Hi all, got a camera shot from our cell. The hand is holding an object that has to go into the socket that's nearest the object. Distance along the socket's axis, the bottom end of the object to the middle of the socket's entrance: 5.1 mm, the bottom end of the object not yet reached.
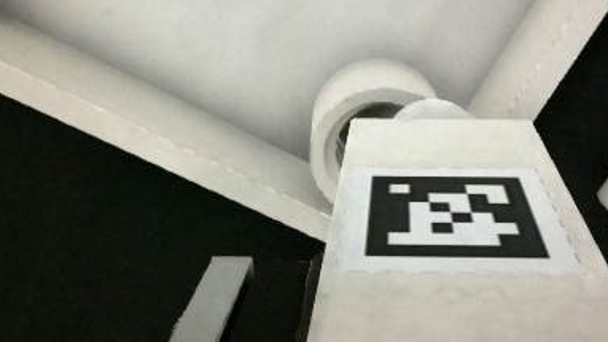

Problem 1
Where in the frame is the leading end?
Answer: (431, 142)

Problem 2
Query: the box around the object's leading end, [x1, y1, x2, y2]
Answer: [384, 97, 479, 184]

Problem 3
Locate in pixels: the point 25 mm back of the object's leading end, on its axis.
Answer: (438, 197)

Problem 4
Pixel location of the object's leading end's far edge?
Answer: (442, 183)

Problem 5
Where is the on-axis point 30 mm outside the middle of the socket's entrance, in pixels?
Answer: (391, 219)

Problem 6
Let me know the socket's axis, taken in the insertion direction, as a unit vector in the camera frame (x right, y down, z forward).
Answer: [-0.08, -0.33, 0.94]

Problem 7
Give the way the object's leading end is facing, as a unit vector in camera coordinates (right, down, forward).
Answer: [0.02, -0.34, 0.94]

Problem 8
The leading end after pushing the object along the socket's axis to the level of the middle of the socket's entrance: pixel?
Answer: (428, 133)

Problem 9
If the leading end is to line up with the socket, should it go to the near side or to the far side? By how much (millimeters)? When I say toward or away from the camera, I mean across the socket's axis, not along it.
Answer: Far side, 1.4 mm

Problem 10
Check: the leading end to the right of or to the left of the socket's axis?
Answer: Right

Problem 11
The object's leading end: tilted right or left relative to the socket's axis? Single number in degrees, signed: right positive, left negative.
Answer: +6

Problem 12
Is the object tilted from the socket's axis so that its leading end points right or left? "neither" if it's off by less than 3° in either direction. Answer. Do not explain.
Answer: Right
